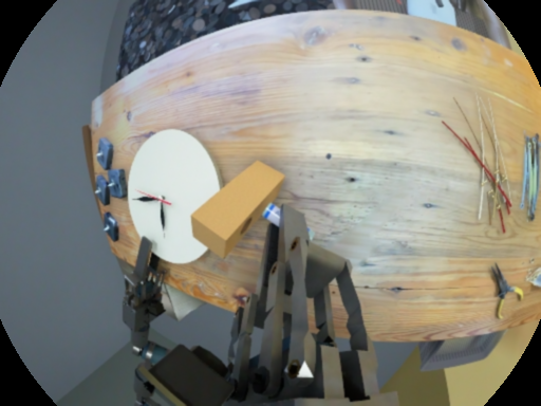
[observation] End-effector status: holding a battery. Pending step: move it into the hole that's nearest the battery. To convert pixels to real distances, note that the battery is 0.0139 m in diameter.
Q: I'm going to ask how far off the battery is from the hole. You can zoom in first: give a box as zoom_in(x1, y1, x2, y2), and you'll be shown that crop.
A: zoom_in(210, 150, 320, 260)
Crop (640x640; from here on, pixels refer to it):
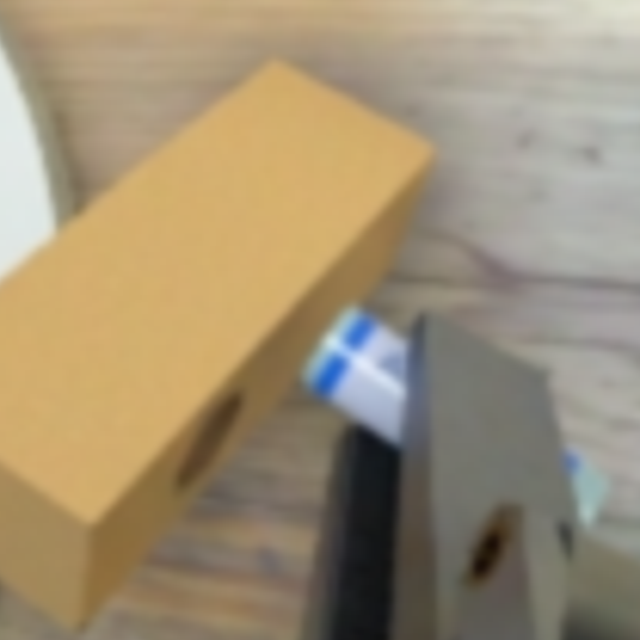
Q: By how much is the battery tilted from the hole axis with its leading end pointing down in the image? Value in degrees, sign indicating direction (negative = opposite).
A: -2
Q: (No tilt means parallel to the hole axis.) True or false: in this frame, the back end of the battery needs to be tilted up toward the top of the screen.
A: True
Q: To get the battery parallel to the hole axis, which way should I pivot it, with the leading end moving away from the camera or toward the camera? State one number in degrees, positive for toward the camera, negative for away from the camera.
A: -6
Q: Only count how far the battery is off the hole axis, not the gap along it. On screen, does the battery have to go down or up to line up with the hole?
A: Down
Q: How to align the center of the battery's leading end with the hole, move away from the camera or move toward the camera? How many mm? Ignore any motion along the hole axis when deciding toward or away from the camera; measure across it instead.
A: Can't tell exactly from this view: somewhere between 8.0 mm toward and 9.0 mm away. A closer look or another angle would help.
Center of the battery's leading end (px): (324, 342)
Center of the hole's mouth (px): (209, 441)
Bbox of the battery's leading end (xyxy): [299, 304, 350, 380]
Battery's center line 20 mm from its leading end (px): (433, 415)
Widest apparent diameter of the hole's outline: 109 px
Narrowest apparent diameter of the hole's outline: 24 px
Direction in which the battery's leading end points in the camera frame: [-0.83, -0.55, 0.08]
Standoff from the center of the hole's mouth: 6.8 mm
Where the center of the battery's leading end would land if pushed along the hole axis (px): (288, 320)
